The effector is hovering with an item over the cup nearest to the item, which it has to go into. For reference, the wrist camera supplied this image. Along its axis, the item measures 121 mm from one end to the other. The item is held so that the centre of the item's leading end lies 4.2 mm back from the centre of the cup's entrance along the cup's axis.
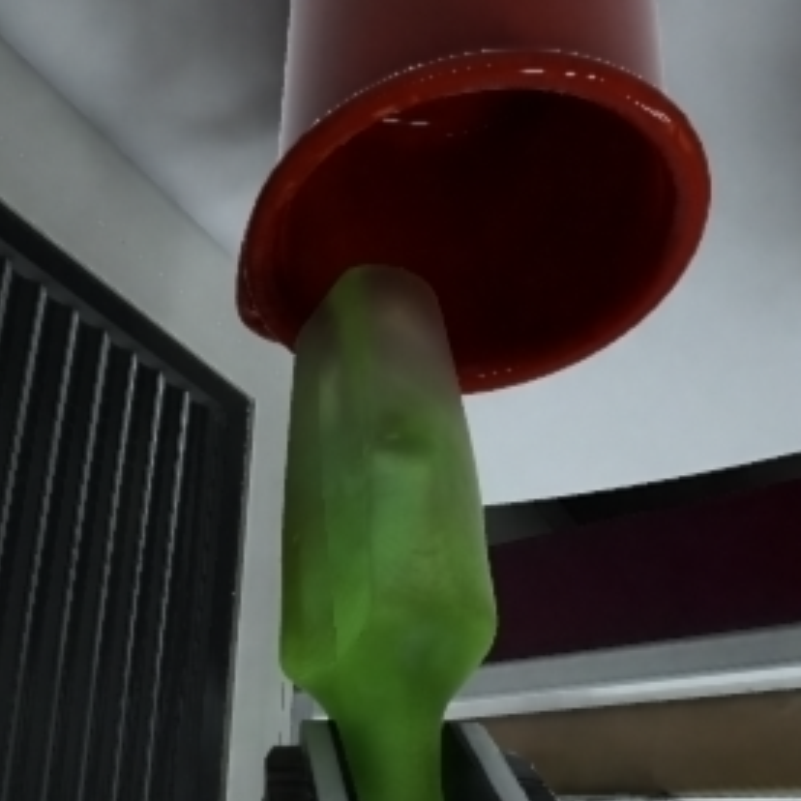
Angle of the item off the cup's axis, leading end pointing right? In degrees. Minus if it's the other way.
-4

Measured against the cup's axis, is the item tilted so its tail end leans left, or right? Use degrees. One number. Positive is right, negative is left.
+4

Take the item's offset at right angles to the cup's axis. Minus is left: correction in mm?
20.3 mm

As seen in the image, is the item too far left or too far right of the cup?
Too far left

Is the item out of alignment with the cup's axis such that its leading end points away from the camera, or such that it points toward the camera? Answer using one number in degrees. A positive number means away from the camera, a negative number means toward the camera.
+3

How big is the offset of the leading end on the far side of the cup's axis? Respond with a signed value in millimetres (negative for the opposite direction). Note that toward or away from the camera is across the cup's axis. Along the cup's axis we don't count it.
+6.8

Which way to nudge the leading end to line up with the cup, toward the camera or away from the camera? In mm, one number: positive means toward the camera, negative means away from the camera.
+6.8
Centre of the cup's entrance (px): (460, 272)
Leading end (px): (363, 318)
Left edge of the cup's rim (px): (264, 289)
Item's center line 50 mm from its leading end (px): (375, 515)
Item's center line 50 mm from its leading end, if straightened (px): (357, 522)
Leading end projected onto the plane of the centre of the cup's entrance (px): (364, 302)
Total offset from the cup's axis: 21.4 mm
